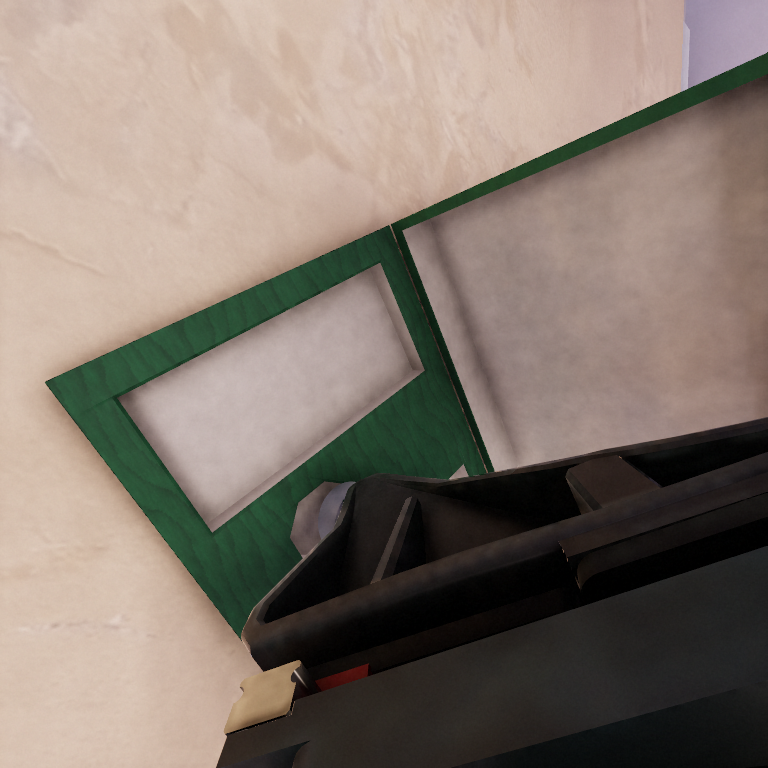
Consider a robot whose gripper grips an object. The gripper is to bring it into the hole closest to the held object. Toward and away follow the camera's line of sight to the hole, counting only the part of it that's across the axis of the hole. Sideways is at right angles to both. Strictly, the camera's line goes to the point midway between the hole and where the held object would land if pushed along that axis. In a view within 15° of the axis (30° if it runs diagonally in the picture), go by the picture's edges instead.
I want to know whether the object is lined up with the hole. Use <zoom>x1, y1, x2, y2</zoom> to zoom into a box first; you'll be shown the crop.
<zoom>270, 400, 470, 600</zoom>
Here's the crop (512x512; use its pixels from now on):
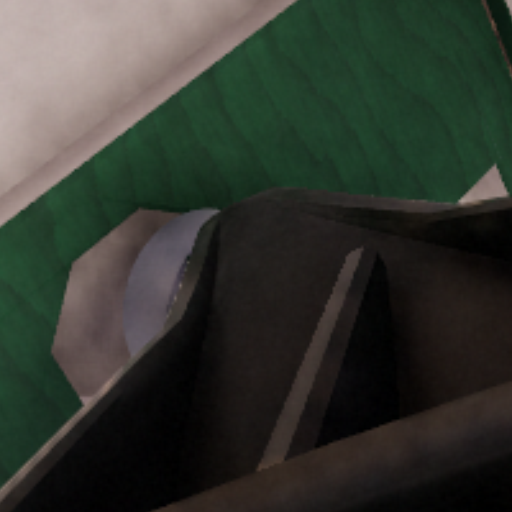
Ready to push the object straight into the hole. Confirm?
No. Tilt the object's back end 7 degrees toward the bottom of the picture, pivoting on its leading end. Shift the object 4.7 mm toward the bottom of the picture and 3.7 mm toward the viewer. Then slide it straight in.
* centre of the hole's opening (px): [155, 315]
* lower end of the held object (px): [197, 299]
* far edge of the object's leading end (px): [258, 333]
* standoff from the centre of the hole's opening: 2.2 mm
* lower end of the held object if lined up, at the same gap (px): [163, 319]
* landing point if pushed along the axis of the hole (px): [189, 295]
